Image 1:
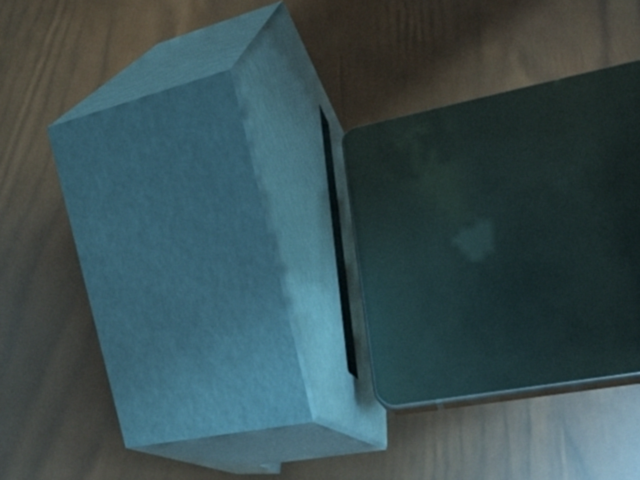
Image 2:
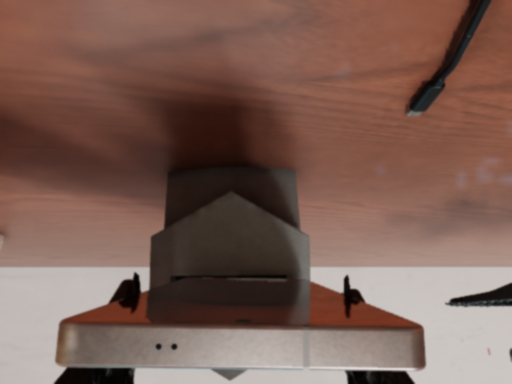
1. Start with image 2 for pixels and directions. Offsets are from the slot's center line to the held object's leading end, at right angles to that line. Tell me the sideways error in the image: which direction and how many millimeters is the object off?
Right, 10.2 mm

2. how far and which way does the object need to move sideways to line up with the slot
10.2 mm left

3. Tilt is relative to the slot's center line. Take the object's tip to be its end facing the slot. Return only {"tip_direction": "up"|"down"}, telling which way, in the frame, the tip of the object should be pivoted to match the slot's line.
{"tip_direction": "up"}
